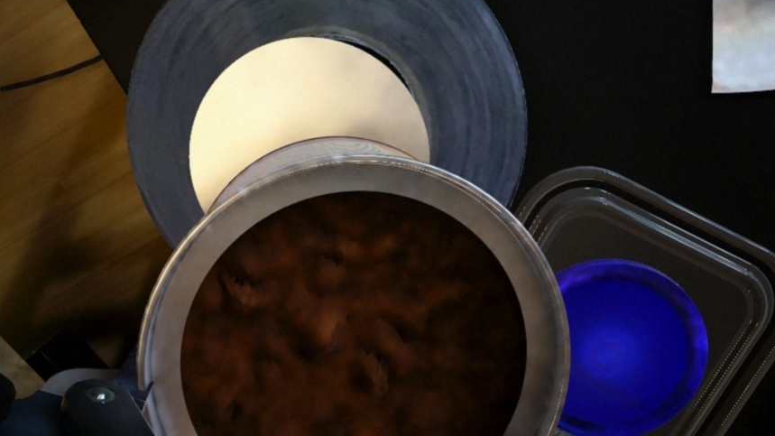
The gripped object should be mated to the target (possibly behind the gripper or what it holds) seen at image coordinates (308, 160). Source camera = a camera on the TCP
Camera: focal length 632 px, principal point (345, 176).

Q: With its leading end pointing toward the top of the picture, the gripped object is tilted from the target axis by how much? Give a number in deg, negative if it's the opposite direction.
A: -2.6
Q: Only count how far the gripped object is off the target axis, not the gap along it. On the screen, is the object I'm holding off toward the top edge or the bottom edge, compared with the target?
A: bottom
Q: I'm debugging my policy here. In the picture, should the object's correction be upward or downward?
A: Upward
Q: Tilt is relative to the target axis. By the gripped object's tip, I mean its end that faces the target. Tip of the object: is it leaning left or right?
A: Left.
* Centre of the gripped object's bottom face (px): (337, 280)
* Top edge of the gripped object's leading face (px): (336, 135)
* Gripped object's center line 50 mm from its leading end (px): (354, 349)
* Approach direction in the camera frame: [0.06, -0.18, 0.98]
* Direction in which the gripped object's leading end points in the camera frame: [-0.09, -0.13, 0.99]
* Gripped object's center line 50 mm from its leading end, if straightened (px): (320, 359)
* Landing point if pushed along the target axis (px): (339, 272)
